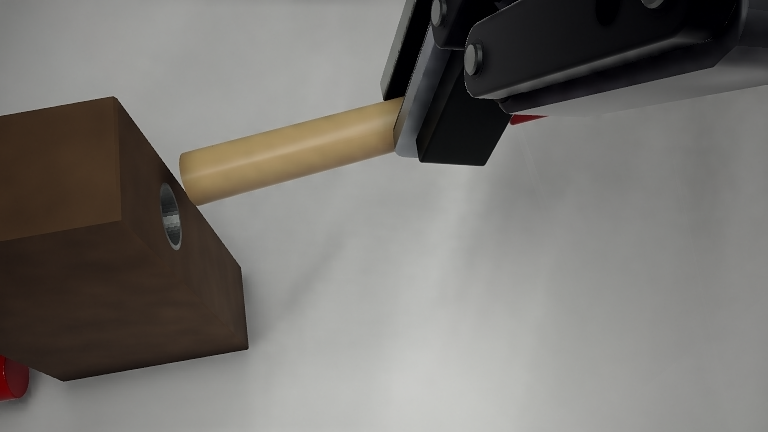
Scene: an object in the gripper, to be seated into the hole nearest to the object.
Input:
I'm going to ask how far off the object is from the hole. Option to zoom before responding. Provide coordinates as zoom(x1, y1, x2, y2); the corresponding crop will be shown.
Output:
zoom(90, 10, 430, 350)
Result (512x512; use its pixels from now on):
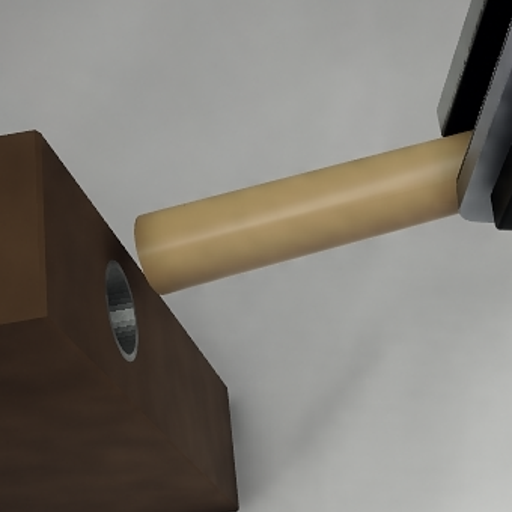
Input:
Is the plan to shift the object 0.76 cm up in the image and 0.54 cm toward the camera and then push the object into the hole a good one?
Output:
No. That move goes the wrong way. Swing the object's rear end 5° down in the image and 6° away from the camera, pivoting on its leading end. Shift the object 0.76 cm down in the image and 0.54 cm toward the camera. Then slide it straight in.
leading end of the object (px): [152, 255]
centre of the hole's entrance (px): [122, 310]
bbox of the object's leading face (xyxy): [134, 214, 169, 295]
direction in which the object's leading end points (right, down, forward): [-0.96, 0.24, 0.11]
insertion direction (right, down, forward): [-0.99, 0.17, 0.00]
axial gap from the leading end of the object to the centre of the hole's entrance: 0.49 cm
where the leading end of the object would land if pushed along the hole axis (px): [121, 260]
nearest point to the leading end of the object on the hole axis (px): [153, 305]
